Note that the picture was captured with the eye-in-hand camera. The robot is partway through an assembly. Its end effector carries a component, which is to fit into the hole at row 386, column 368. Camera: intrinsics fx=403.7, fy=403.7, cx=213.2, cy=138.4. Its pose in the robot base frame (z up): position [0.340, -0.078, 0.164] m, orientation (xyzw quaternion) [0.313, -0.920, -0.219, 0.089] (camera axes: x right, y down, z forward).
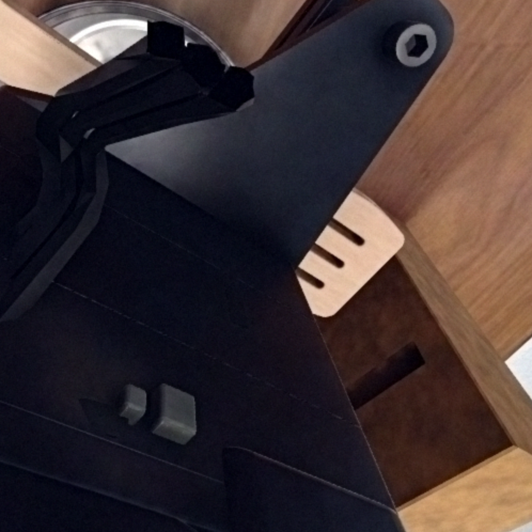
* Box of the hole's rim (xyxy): [320, 340, 425, 429]
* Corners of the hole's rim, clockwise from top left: (320, 405), (413, 340), (425, 363), (326, 429)
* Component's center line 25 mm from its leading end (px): (308, 239)
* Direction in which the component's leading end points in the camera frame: [0.79, 0.55, 0.27]
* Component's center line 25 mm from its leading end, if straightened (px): (309, 240)
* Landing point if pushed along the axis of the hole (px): (410, 305)
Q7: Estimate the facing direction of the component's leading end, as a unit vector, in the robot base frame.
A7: [-1.00, 0.00, 0.03]
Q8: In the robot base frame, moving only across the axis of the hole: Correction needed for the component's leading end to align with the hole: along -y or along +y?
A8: +y
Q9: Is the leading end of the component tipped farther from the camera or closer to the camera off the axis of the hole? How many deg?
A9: 1.5° closer
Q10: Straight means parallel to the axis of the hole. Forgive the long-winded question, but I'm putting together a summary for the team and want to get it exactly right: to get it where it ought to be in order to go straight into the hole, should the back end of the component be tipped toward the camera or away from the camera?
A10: Toward
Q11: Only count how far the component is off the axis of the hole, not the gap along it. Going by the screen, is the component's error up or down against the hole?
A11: The error is up on the screen.
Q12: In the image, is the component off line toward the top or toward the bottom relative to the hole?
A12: Toward the top
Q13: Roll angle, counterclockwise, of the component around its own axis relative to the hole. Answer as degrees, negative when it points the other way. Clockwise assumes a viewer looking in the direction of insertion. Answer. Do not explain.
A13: 6.6
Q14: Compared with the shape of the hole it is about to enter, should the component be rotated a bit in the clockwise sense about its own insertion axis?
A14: Yes
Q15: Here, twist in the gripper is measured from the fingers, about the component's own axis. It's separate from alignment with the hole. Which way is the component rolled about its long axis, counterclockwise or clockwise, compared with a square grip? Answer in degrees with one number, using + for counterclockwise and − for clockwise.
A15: 0.2
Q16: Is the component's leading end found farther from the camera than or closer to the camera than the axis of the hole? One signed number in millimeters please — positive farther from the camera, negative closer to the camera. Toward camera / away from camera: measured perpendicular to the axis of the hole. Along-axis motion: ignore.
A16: -3
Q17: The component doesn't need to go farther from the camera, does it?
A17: Yes, it does.
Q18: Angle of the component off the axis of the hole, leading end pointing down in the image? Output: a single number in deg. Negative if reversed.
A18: 0.7
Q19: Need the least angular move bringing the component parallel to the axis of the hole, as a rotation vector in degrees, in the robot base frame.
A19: [0, -2, 0]
